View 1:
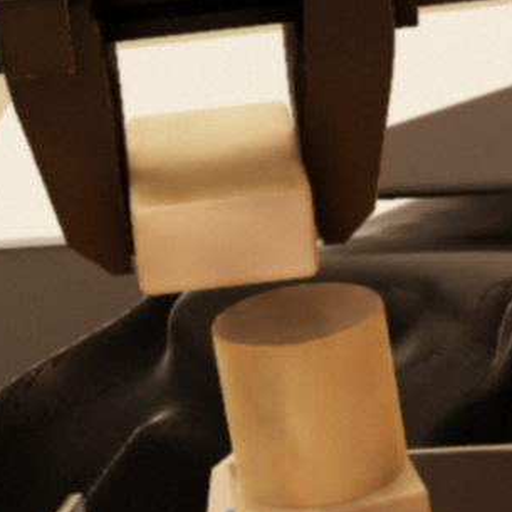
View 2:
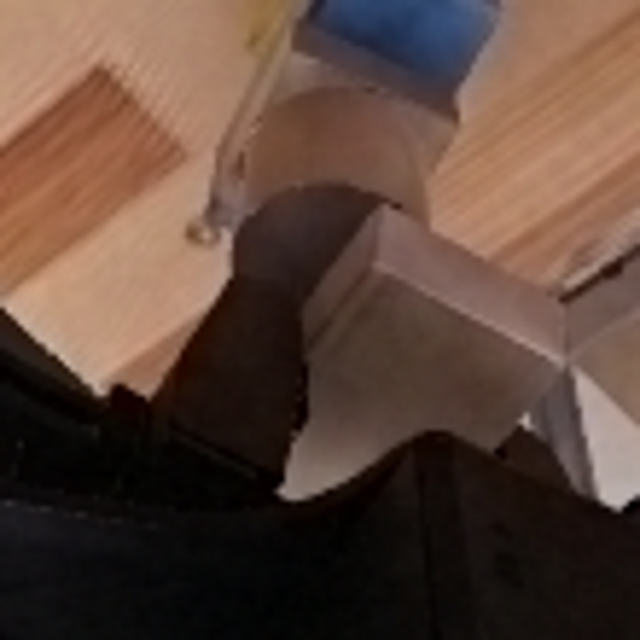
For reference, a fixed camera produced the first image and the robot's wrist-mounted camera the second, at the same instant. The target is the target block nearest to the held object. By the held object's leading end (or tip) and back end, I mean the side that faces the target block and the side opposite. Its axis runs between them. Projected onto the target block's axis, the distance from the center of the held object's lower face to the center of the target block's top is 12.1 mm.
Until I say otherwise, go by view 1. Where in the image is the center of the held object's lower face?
(222, 237)
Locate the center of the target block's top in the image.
(296, 313)
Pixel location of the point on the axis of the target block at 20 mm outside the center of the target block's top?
(278, 201)
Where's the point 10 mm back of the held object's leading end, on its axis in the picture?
(216, 181)
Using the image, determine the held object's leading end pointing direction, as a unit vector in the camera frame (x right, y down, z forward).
[0.10, 0.95, 0.31]
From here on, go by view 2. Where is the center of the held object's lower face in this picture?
(356, 397)
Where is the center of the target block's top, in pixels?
(330, 269)
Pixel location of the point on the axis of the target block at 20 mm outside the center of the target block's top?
(327, 354)
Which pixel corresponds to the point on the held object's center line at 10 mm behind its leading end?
(350, 443)
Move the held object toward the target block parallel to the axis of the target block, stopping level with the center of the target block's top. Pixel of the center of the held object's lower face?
(357, 345)
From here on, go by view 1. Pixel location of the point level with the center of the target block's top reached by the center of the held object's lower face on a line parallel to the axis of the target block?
(234, 304)
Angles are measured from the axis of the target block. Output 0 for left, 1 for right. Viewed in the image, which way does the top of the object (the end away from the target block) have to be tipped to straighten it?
0
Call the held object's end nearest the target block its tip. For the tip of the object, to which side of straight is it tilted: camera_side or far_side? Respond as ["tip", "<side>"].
["tip", "camera_side"]
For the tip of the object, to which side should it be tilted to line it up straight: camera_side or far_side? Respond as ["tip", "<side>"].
["tip", "far_side"]
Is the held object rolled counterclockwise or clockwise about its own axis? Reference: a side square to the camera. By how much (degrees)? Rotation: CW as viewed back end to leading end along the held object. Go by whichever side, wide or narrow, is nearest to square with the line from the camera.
Counterclockwise, 0.7 deg
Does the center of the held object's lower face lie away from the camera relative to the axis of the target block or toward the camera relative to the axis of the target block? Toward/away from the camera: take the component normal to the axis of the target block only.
Away
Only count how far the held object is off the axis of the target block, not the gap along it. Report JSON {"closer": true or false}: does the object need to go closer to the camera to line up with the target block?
{"closer": true}
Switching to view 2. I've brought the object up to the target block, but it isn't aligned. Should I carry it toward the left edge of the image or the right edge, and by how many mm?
The left edge, 4.1 mm
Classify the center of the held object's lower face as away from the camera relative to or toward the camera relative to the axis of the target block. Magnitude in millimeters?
Away, 13.5 mm
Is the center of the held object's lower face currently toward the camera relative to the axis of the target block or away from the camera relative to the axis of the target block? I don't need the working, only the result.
Away
